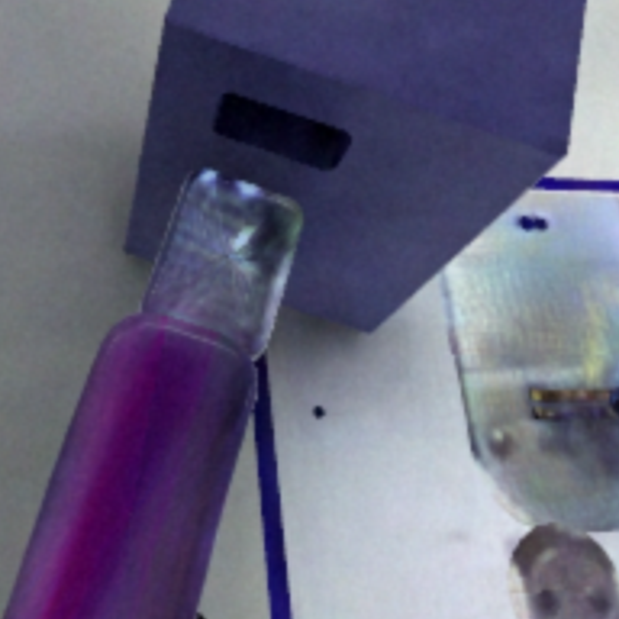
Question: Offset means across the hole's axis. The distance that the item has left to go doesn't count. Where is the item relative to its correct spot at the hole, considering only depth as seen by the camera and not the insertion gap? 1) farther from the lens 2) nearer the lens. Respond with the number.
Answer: 1
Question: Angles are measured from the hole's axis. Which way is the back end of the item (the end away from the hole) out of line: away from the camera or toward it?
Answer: Away from the camera
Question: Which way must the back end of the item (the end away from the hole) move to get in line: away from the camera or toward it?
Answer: Toward it
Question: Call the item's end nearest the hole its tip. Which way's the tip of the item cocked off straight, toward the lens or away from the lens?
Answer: Toward
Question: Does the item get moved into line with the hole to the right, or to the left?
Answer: right
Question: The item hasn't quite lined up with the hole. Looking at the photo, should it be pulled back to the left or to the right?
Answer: It should be pulled back to the right.
